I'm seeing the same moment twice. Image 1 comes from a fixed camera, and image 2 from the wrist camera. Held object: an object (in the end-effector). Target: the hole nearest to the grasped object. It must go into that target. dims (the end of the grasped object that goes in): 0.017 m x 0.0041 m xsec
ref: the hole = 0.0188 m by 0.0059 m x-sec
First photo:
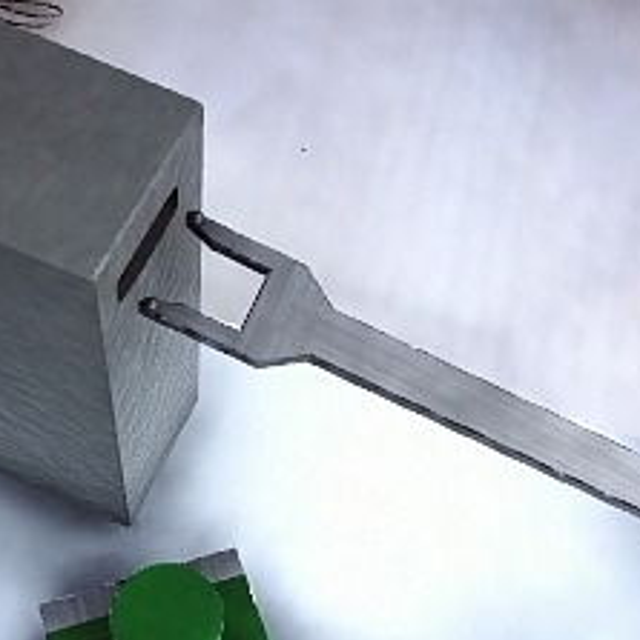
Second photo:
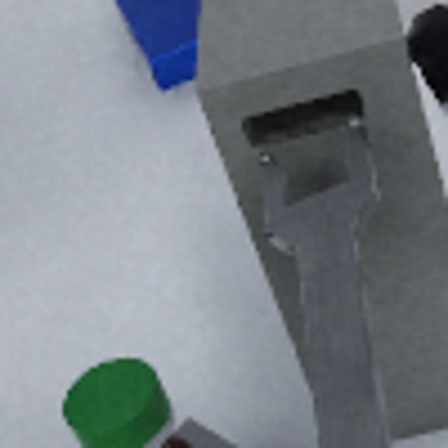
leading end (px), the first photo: (163, 259)
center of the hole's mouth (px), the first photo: (148, 245)
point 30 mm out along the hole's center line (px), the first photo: (352, 329)
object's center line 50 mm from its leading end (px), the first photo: (489, 412)
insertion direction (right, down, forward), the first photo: [-0.92, -0.39, 0.03]
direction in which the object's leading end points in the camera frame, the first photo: [-0.91, -0.42, -0.06]
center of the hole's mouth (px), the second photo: (304, 119)
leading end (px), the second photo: (310, 138)
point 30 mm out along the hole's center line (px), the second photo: (315, 238)
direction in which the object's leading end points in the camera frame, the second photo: [-0.11, -0.65, 0.75]
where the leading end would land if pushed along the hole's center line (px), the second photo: (310, 131)
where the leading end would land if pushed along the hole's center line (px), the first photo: (150, 253)

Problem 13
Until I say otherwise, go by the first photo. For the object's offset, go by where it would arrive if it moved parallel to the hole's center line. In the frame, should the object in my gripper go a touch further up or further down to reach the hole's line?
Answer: up

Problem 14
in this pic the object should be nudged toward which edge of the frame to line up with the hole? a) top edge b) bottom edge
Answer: a

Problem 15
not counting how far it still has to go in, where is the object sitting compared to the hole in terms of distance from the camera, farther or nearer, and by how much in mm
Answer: farther, 2.1 mm

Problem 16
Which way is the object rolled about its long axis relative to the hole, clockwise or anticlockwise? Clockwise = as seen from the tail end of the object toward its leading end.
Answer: anticlockwise

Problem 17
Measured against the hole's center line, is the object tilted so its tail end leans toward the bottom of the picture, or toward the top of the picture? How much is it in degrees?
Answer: down, 3 degrees

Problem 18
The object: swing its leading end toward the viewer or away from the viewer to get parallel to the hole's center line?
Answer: away

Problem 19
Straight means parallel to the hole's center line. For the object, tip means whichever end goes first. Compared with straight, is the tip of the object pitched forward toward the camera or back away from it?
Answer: The tip is pitched forward toward the camera.
